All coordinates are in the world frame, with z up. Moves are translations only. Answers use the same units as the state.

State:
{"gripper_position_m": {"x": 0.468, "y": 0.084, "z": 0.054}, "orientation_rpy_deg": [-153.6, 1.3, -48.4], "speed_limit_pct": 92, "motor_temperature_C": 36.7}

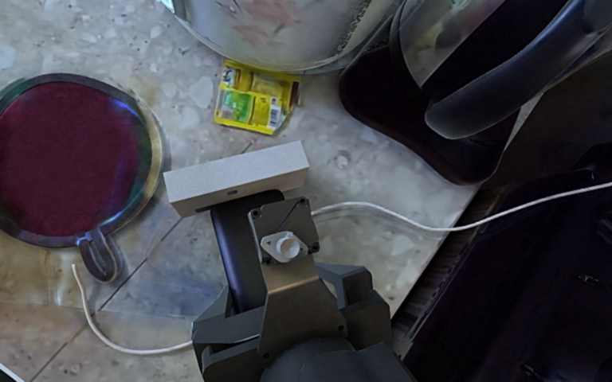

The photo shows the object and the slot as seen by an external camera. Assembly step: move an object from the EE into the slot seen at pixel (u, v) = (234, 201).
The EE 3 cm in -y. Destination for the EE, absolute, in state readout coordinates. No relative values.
{"x": 0.468, "y": 0.054, "z": 0.054}
